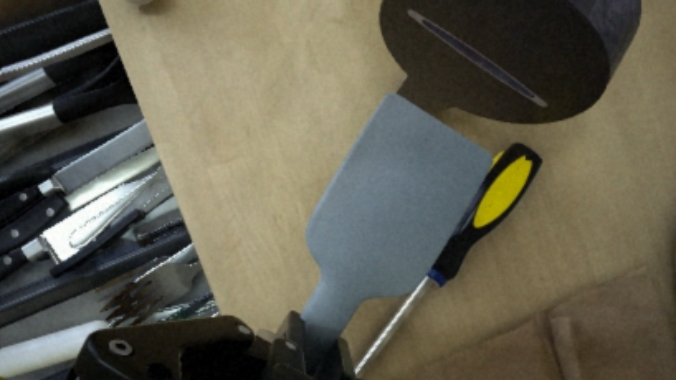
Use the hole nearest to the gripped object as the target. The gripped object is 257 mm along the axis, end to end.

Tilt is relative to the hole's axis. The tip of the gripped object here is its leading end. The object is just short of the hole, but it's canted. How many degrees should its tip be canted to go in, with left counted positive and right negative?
+2°
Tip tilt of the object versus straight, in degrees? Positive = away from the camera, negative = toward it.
-9°
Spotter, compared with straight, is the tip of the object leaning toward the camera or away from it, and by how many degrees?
Toward the camera, 9°
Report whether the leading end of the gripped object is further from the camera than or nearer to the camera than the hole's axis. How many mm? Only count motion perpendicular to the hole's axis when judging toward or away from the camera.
0 mm
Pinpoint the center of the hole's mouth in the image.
(479, 59)
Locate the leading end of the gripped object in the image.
(444, 123)
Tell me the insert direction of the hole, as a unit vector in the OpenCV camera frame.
[0.50, -0.87, 0.04]
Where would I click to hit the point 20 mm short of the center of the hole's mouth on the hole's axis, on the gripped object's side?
(455, 100)
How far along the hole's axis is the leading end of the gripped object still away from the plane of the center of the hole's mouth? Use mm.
31 mm
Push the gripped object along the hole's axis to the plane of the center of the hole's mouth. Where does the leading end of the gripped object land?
(480, 59)
